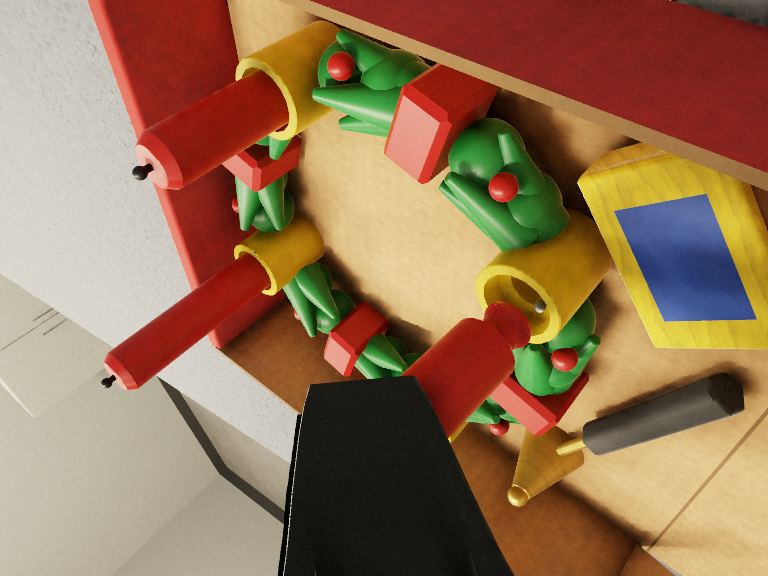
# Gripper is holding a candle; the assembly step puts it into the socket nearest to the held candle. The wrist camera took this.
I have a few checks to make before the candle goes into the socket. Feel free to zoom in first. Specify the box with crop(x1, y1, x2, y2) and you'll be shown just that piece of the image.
crop(410, 210, 630, 430)
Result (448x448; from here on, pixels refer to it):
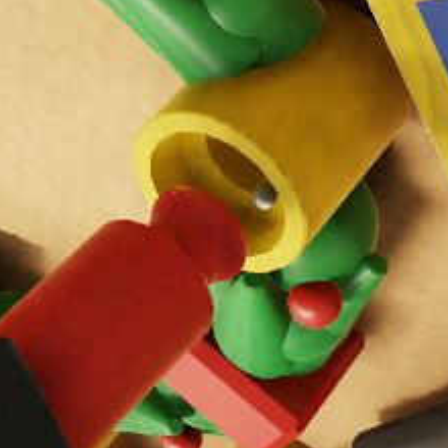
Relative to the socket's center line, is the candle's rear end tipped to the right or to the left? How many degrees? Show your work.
Leading end at (207, 226)
20 mm back along its center line: (95, 335)
If it were straight, that would be at (105, 341)
The difference has a component of 11.3 px to the left
At about 9.69 px/mm, that's 11.3 / 9.69 = 1.2 mm
Its rear end leans asin(1.2 / 20) = 3° that way, so its leading end points to the right
Answer: Left, 3°
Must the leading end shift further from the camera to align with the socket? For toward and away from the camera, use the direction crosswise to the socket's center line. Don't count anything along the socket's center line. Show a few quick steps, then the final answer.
Leading end at (207, 226), socket at (215, 195)
Gap along the axis ≈ 8.9 mm
Pushed straight in, it lands at (248, 179)
Its miss has a component of 33.1 px nearer to the camera
Scale that way ≈ 5.32 px/mm
Offset = 33.1 / 5.32 = 6.2 mm
Answer: Yes
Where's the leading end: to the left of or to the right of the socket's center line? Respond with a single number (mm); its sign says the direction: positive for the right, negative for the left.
1.7
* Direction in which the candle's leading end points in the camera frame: [0.69, -0.55, 0.47]
